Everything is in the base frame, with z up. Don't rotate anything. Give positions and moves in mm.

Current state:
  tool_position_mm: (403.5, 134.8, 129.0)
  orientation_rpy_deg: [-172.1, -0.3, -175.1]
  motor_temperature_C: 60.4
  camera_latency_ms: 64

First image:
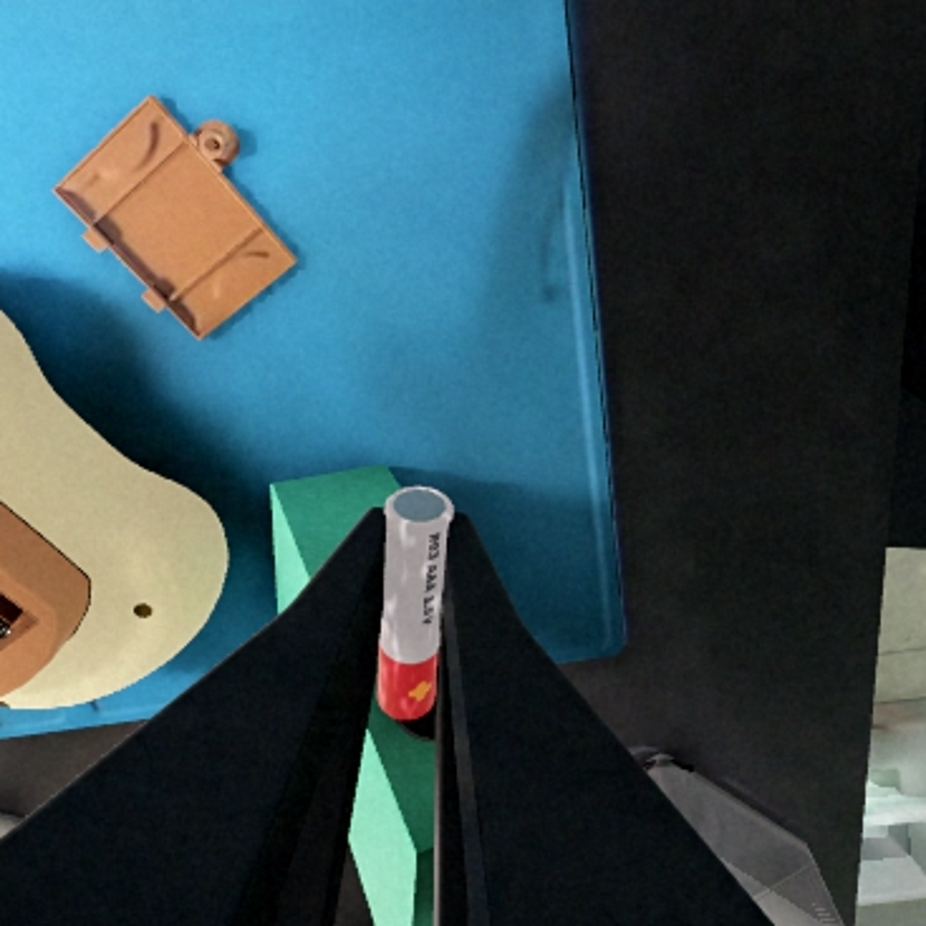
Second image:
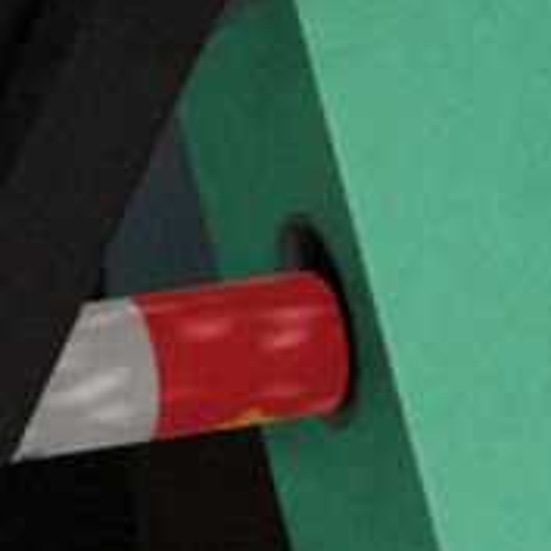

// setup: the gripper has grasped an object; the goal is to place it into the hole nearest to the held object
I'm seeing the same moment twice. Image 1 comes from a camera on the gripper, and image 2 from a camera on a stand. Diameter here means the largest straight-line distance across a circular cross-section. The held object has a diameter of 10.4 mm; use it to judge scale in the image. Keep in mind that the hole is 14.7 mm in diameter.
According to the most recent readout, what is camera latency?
64 ms
